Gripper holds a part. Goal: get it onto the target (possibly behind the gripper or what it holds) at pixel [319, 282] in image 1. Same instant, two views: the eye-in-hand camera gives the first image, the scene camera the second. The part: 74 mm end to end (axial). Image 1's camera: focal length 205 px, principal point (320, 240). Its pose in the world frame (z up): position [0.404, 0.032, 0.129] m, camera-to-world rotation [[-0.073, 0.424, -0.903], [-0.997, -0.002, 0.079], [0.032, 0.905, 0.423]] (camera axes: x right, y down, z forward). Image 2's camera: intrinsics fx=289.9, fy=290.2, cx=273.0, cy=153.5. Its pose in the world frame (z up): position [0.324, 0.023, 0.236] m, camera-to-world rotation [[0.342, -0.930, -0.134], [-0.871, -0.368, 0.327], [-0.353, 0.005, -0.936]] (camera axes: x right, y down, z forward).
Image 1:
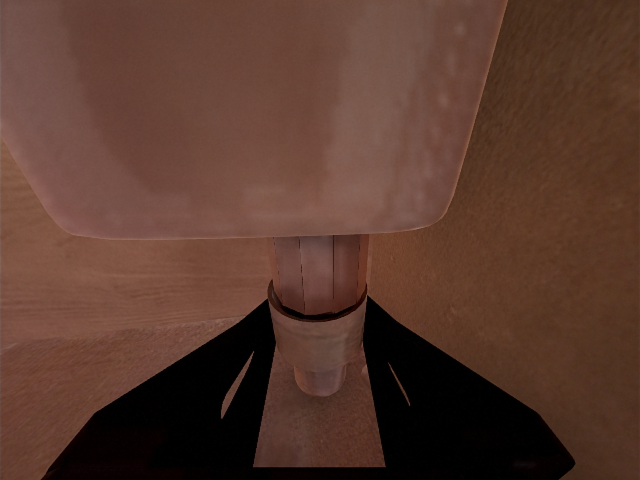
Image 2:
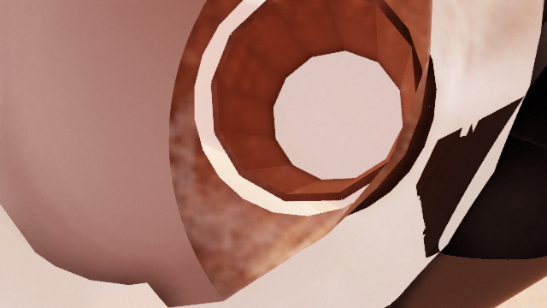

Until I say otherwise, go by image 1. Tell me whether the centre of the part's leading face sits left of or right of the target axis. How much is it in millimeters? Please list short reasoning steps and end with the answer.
Leading end at (317, 283), target at (319, 282)
Gap along the axis ≈ 2.0 mm
Pushed straight on, it lands at (317, 280)
Its miss has a component of 2.2 px left
Scale that way ≈ 2.21 px/mm
Offset = 2.2 / 2.21 = 1.0 mm
Answer: Left, 1.0 mm

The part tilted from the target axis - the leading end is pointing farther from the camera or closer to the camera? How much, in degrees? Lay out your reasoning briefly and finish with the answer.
Leading end at (317, 283)
50 mm back along its center line: (319, 352)
If it were straight, that would be at (320, 356)
The difference has a component of 3.4 px farther from the camera
At about 1.64 px/mm, that's 3.4 / 1.64 = 2.1 mm
Its tail end leans asin(2.1 / 50) = 2° that way, so its leading end points closer to the camera
Answer: Closer, 2°

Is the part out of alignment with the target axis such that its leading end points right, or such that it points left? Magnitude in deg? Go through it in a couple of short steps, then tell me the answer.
Leading end at (317, 283)
50 mm back along its center line: (319, 352)
If it were straight, that would be at (320, 356)
The difference has a component of 1.1 px left
At about 1.76 px/mm, that's 1.1 / 1.76 = 0.6 mm
Its tail end leans asin(0.6 / 50) = 1° that way, so its leading end points right
Answer: Right, 1°

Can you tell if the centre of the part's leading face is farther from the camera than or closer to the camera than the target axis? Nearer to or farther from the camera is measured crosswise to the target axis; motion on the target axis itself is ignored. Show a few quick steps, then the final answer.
Image 1: leading end at (317, 283), target at (319, 282)
Image 2: leading end at (291, 98), target at (304, 93)
Let g be the gap along the axis, d the offset away from image 1's camera, and s the offset to the right in image 1
s ≈ -1.0 mm
In image 1 it looks 0.5 mm out along the axis: 0.8 g - 0.6 d = 0.5
In image 2 it looks 2.0 mm across the axis (down is positive): 0.98 d - 0.19 s = 2.0
Solving: g = 2.0 mm, d = 1.8 mm
Answer: Farther

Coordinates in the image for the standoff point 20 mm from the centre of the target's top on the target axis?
(320, 315)

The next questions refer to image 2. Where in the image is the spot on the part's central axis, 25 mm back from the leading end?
(208, 61)

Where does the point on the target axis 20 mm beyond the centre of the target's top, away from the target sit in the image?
(260, 60)

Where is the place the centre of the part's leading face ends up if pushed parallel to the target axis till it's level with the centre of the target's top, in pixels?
(295, 100)
